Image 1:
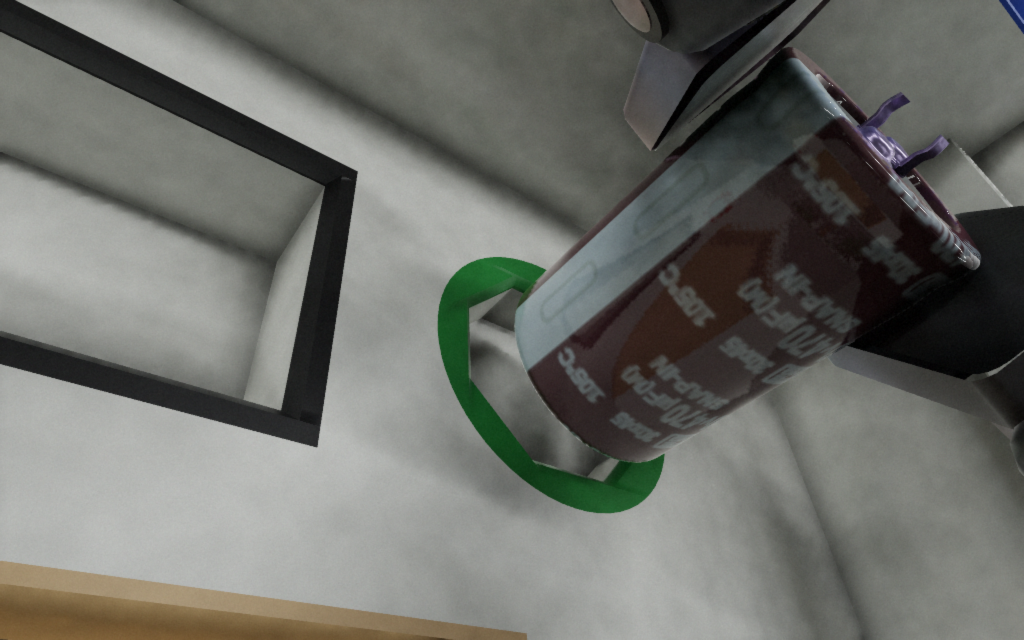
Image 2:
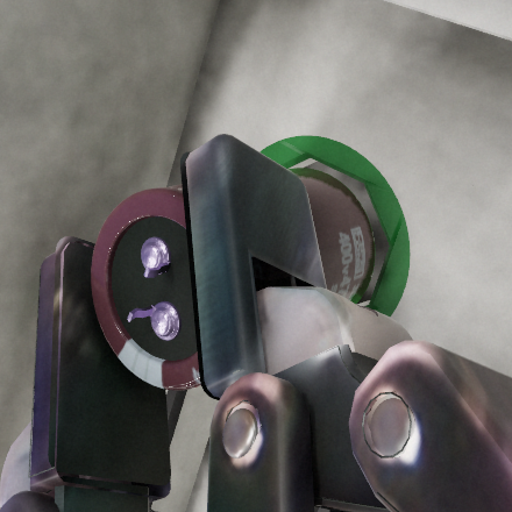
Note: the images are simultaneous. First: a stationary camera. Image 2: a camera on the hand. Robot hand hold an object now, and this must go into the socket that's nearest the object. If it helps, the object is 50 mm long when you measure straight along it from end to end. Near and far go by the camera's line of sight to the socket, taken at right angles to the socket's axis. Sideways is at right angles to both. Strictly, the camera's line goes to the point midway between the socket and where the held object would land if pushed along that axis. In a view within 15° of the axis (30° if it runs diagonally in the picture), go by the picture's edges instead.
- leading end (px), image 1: [591, 370]
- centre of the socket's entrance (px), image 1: [560, 372]
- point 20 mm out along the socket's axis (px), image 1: [656, 297]
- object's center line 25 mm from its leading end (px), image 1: [727, 268]
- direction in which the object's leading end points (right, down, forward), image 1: [-0.60, 0.55, 0.57]
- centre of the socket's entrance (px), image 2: [310, 240]
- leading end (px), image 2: [309, 242]
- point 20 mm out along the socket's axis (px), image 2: [257, 258]
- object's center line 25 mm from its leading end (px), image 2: [237, 264]
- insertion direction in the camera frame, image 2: [0.58, 0.01, 0.82]
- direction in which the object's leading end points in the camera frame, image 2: [0.58, 0.03, 0.81]
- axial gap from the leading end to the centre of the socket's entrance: 5 mm
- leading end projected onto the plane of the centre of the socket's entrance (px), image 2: [320, 238]
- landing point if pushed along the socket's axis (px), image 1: [570, 386]
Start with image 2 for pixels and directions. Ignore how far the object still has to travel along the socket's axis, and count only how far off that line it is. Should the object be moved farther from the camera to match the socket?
Yes
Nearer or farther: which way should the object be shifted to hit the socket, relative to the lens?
Farther
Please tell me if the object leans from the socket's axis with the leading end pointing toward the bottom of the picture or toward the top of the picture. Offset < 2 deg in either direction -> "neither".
neither
